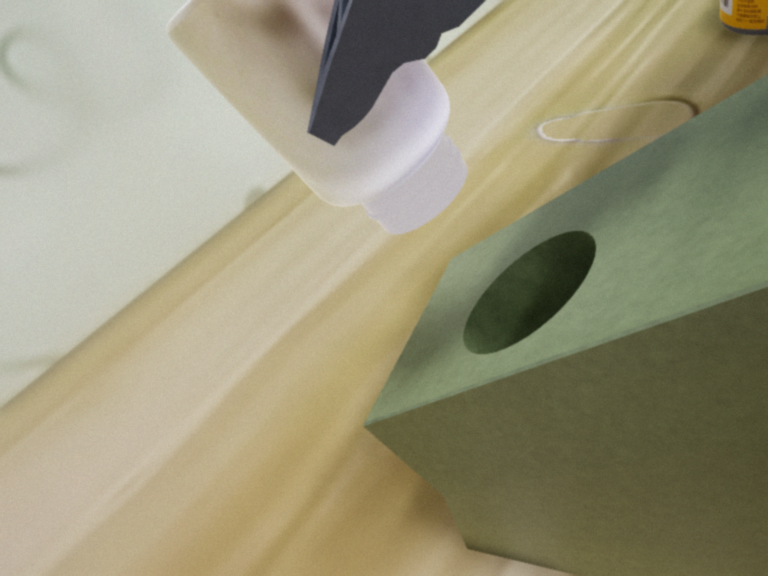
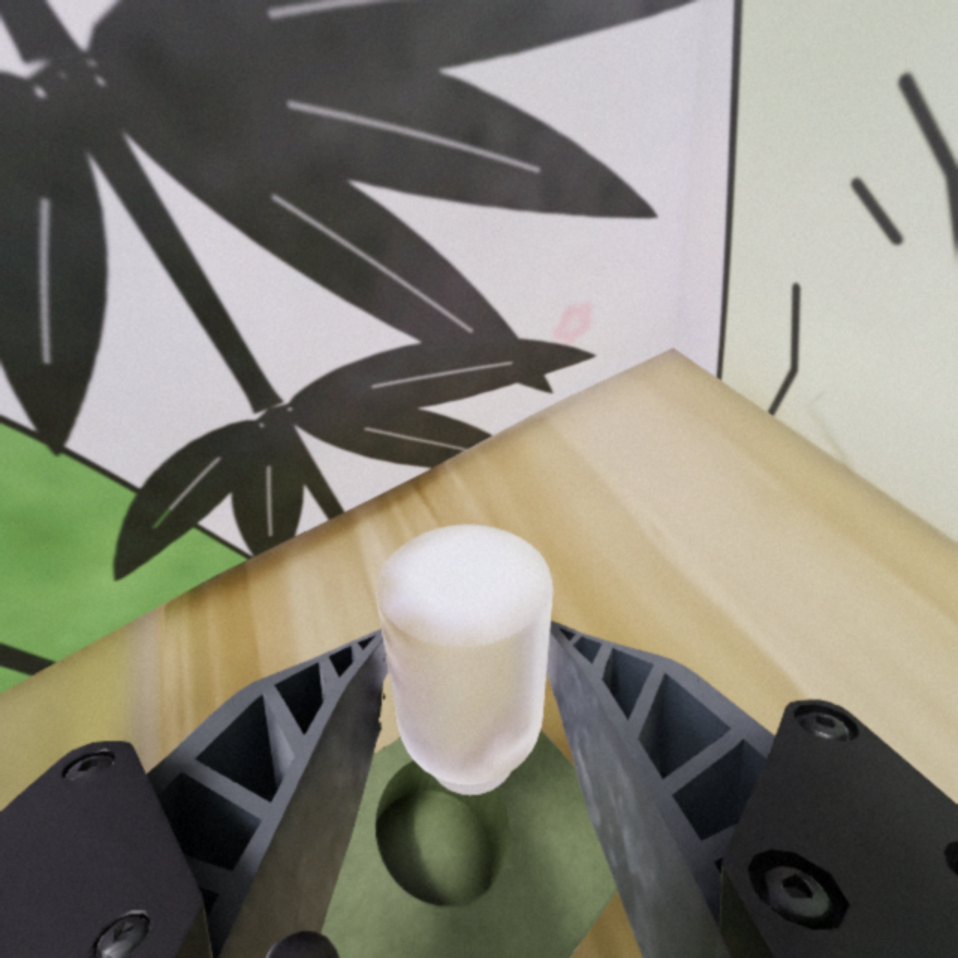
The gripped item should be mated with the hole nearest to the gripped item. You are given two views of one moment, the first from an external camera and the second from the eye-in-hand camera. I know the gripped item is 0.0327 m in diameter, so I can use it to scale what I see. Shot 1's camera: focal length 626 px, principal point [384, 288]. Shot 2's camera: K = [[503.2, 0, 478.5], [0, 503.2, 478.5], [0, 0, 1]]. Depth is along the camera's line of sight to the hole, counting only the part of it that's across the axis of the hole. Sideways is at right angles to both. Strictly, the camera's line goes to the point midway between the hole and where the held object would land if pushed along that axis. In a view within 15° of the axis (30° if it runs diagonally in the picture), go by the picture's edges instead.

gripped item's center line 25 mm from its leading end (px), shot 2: [469, 681]
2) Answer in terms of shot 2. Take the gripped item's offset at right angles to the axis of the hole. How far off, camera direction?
1.4 mm too far from the camera.
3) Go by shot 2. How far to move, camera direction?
1.4 mm toward the camera.
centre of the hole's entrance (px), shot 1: [525, 290]
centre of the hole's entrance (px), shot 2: [444, 821]
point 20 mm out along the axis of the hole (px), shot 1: [465, 228]
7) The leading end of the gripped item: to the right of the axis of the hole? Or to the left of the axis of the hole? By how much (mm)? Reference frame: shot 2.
0.6 mm left
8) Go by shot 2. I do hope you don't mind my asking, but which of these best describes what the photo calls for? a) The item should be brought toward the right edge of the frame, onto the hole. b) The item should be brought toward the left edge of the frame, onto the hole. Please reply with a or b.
a
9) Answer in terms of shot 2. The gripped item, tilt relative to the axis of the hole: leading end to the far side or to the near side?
far side
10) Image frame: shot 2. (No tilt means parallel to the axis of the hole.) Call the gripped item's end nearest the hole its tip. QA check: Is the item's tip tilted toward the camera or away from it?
The tip is tilted 7° away from the camera.
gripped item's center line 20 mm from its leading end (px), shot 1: [364, 124]
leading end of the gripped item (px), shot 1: [423, 195]
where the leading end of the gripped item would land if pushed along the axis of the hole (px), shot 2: [444, 815]
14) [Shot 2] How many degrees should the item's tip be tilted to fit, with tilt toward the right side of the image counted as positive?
-13°
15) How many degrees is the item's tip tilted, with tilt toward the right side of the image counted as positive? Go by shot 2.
13°
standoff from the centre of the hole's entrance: 31.7 mm
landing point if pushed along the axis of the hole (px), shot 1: [520, 295]
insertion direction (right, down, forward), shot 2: [-0.24, 0.84, 0.48]
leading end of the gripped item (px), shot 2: [471, 747]
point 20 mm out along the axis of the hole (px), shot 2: [461, 780]
